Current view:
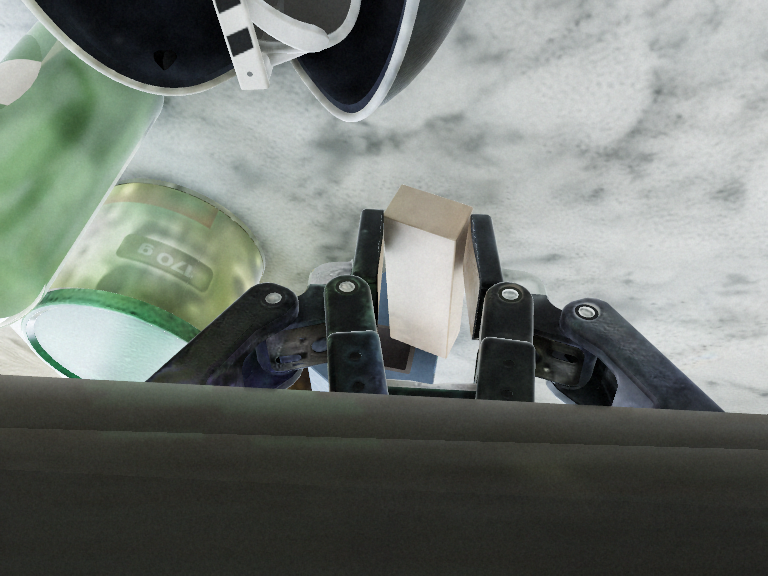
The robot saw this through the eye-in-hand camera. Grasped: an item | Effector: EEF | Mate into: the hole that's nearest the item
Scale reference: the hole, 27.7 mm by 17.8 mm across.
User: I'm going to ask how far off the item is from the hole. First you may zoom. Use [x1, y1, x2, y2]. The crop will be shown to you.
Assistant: [250, 160, 510, 420]
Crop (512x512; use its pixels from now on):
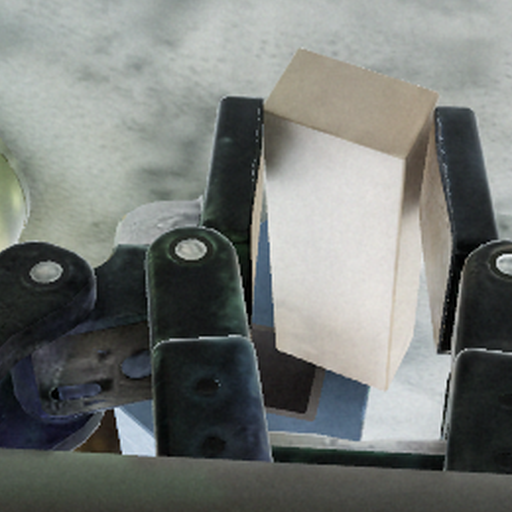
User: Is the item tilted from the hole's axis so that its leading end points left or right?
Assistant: right
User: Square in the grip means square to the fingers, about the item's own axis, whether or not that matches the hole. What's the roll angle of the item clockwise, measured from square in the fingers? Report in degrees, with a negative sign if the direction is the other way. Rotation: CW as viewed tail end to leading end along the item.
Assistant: 23
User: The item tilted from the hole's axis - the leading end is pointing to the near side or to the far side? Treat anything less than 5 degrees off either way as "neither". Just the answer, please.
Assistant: neither
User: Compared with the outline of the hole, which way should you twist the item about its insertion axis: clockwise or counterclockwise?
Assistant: Twist it counterclockwise.
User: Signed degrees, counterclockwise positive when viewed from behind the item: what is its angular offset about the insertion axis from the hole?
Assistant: -13
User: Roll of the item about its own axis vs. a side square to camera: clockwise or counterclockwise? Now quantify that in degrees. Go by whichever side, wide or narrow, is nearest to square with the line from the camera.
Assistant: clockwise, 22 degrees
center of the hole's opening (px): (249, 365)
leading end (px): (344, 342)
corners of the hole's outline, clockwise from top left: (195, 317), (321, 341), (305, 414), (175, 388)
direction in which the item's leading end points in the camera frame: [0.04, 0.56, 0.83]
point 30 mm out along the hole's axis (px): (250, 287)
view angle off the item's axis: 30 degrees
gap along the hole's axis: 10.6 mm
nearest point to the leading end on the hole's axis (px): (249, 339)
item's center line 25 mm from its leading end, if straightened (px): (353, 274)
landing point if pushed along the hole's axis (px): (341, 368)
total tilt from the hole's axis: 3 degrees
